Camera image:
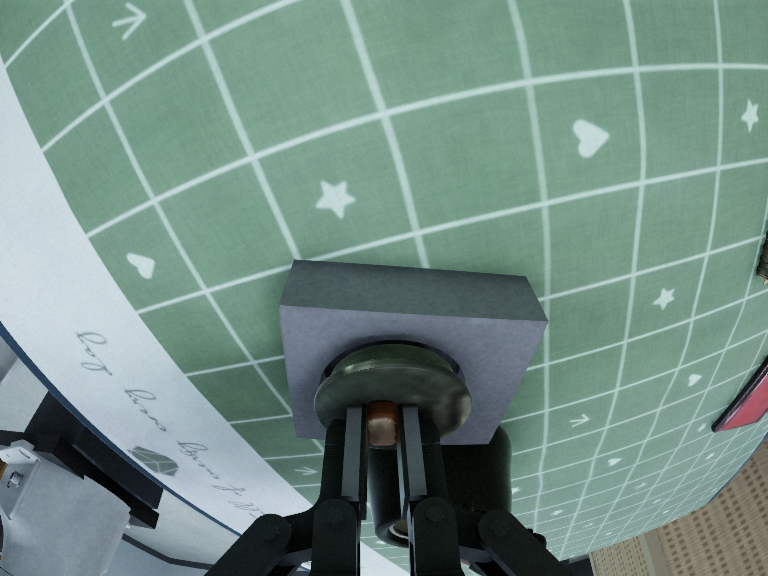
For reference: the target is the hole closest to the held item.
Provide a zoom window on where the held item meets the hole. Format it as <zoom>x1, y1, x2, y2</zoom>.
<zoom>280, 260, 570, 550</zoom>
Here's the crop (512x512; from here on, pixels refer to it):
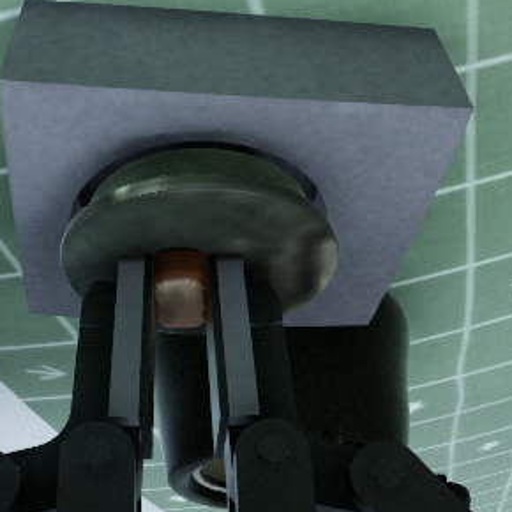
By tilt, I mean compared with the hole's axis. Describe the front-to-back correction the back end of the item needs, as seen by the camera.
Leaning toward the camera
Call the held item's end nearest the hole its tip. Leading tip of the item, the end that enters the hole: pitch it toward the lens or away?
Away
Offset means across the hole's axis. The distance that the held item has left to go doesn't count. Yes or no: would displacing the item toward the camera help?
No
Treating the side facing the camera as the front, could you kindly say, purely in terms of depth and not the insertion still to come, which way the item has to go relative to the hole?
Toward the back
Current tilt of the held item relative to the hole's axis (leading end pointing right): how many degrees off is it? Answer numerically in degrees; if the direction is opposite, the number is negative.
0
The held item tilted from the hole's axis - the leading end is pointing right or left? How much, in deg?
0°
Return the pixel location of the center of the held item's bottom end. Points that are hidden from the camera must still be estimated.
(198, 219)
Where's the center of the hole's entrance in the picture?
(198, 234)
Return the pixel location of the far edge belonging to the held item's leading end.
(200, 276)
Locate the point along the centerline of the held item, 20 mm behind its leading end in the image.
(200, 297)
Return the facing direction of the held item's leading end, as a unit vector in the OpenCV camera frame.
[0.00, -0.64, 0.77]
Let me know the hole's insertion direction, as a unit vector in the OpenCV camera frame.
[0.00, -0.59, 0.81]
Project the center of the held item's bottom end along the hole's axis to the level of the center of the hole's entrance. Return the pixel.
(198, 213)
